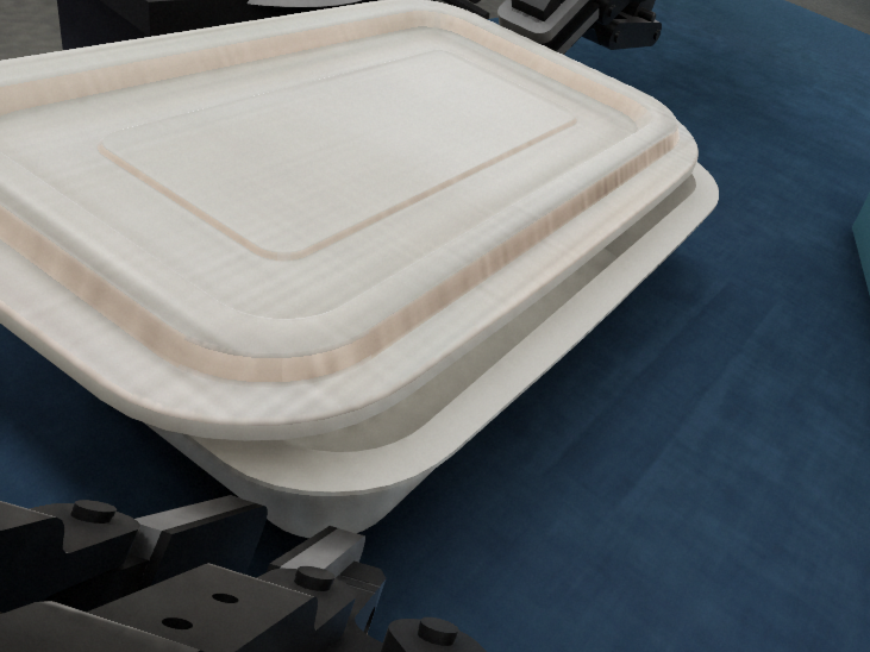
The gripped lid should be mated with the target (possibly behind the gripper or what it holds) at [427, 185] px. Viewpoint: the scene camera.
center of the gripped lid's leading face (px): (382, 140)
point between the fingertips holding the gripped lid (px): (531, 31)
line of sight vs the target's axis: 58.4 deg
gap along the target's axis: 12.7 mm
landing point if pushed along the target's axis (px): (377, 181)
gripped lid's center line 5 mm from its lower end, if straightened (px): (384, 123)

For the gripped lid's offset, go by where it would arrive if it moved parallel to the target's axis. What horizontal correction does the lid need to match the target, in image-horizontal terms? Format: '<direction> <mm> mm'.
right 13.0 mm

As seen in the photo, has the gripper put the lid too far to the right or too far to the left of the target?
It has put it too far to the left.

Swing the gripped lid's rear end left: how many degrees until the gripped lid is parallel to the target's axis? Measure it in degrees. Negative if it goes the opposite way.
0.8

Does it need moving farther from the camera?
Yes.

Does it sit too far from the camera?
No.
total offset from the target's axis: 13.1 mm
